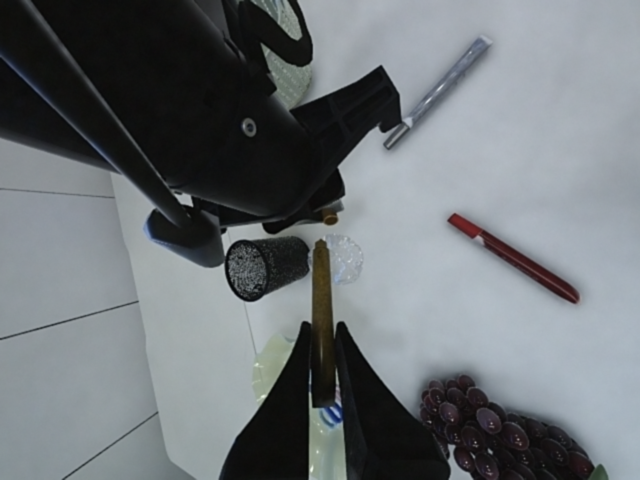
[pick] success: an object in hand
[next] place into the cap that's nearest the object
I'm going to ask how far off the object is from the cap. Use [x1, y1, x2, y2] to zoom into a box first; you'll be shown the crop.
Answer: [280, 200, 380, 300]
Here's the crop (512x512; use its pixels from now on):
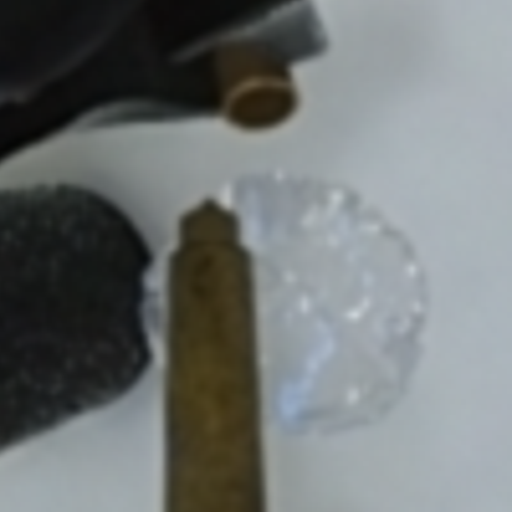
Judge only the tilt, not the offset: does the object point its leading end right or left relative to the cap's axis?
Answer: right
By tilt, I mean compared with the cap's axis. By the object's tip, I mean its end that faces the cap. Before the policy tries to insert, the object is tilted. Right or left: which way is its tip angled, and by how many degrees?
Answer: Right, 7 degrees
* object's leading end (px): (209, 199)
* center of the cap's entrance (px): (261, 107)
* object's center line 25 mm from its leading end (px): (211, 326)
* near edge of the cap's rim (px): (257, 85)
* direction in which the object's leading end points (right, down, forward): [-0.01, -0.79, 0.61]
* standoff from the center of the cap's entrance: 17.1 mm
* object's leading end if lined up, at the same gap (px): (278, 183)
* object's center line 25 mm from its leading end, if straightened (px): (231, 328)
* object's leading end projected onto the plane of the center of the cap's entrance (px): (196, 122)
